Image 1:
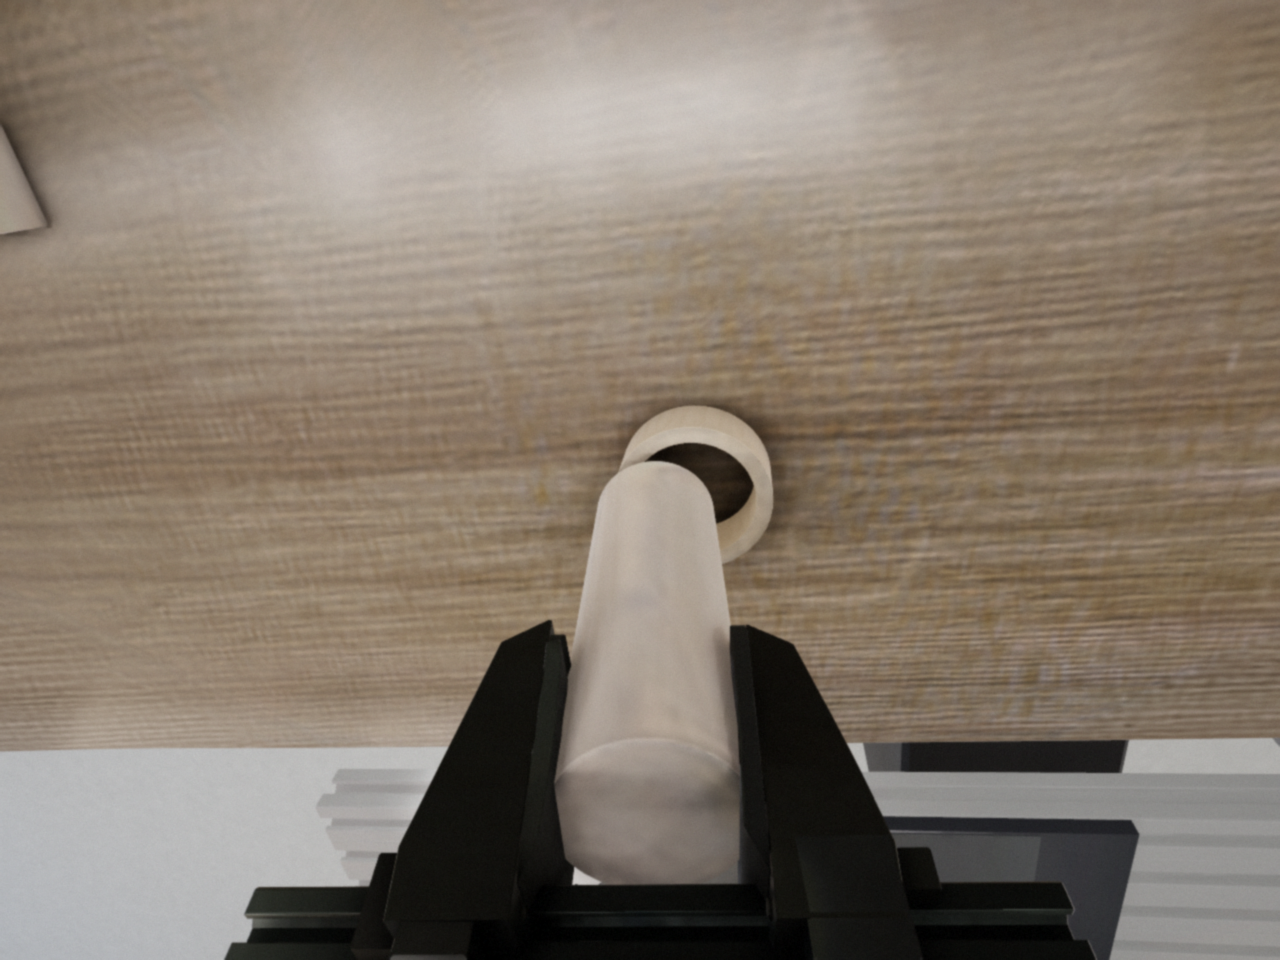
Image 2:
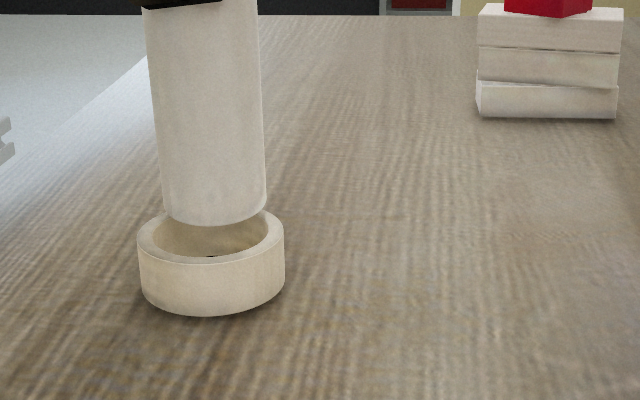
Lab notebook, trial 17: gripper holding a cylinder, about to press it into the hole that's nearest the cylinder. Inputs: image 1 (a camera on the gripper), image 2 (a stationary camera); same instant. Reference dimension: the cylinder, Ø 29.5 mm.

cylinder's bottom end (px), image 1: [655, 513]
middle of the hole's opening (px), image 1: [692, 501]
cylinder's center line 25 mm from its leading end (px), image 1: [654, 565]
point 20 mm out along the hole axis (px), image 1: [687, 541]
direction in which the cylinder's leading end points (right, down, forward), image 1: [0.03, -0.42, 0.91]
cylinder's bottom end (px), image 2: [215, 201]
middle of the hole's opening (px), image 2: [210, 231]
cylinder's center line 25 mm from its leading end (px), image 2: [209, 121]
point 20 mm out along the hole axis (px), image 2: [205, 164]
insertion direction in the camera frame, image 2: [0.02, 0.92, 0.39]
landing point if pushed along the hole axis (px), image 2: [216, 217]
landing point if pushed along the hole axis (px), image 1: [657, 504]

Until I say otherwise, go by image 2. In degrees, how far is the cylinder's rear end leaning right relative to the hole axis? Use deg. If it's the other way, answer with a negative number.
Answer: -1

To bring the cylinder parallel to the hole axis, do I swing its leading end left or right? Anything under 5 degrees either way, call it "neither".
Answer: neither

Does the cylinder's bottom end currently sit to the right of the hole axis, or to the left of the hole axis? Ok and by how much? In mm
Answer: right, 2.0 mm

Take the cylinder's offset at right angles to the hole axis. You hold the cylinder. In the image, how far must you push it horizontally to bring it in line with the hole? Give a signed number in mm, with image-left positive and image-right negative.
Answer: +2.0 mm

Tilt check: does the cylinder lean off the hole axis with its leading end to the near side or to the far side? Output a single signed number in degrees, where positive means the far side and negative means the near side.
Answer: 6

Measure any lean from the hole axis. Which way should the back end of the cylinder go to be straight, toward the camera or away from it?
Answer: Away from the camera, by 6°.

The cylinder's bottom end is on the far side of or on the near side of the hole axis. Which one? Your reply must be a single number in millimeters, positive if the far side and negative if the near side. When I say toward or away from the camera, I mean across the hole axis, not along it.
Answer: 9.0

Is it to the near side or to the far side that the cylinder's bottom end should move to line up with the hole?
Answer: near side

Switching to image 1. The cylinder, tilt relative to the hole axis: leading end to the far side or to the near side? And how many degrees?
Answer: far side, 2 degrees

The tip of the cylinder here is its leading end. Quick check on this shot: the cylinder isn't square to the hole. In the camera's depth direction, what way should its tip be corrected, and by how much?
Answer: Toward the camera, 2°
